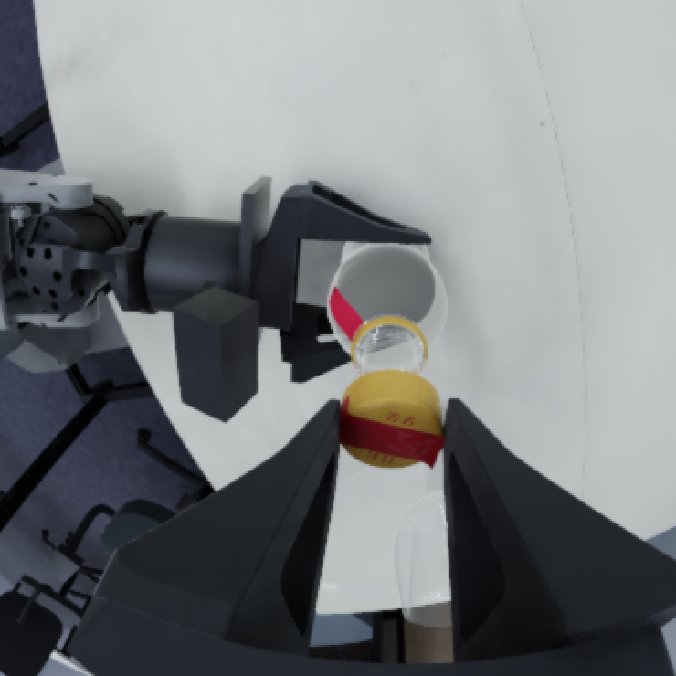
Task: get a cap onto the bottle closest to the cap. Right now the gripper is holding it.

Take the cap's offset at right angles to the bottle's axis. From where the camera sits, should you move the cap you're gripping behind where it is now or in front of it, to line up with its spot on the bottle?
Behind

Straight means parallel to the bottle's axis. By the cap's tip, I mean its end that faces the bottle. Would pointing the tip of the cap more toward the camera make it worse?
Yes

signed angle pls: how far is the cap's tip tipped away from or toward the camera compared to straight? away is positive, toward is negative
-5°
